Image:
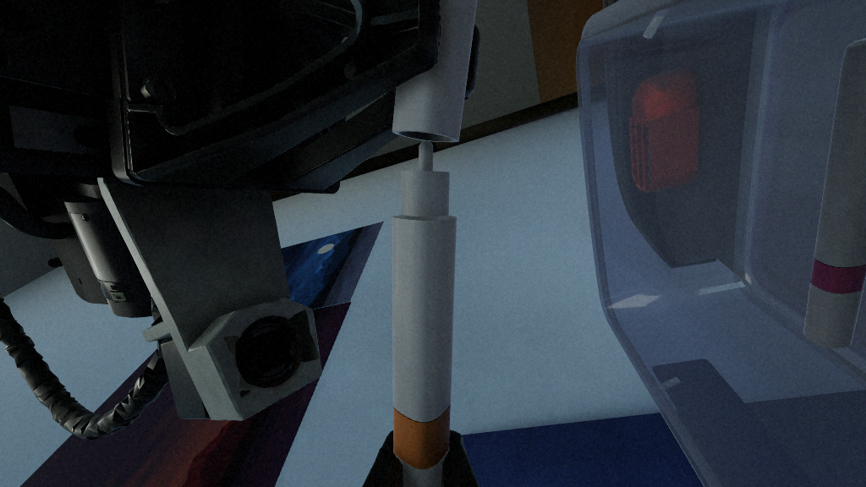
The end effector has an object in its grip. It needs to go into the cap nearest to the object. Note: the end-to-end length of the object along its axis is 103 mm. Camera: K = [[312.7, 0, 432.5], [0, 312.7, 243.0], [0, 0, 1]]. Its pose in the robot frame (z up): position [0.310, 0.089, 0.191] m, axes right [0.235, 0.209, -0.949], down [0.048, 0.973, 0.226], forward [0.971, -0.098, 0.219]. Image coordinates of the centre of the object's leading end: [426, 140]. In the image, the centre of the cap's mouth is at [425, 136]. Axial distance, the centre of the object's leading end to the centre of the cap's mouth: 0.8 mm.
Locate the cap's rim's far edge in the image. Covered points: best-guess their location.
[425, 140]
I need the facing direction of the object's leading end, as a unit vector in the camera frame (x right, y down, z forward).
[0.02, -0.98, -0.19]
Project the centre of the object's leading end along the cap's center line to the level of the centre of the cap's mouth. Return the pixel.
[426, 136]
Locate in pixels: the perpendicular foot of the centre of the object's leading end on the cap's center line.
[425, 140]
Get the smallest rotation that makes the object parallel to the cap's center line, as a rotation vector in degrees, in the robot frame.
[6, -2, 1]
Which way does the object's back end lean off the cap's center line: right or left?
right
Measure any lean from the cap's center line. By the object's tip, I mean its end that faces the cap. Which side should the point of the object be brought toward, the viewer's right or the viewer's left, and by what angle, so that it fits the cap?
The viewer's right, 5.9°
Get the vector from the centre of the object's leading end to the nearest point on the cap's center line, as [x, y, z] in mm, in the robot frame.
[0.3, -0.1, 0.2]
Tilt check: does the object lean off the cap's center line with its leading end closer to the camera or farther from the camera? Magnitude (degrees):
0.8° farther
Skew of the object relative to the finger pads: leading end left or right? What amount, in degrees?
0.3° left
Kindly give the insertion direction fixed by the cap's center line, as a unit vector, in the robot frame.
[-0.21, -0.90, -0.38]
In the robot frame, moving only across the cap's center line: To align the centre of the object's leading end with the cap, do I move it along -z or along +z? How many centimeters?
0.02 cm +z
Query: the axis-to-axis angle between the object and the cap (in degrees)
5.9
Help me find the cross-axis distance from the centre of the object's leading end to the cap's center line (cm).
0.04
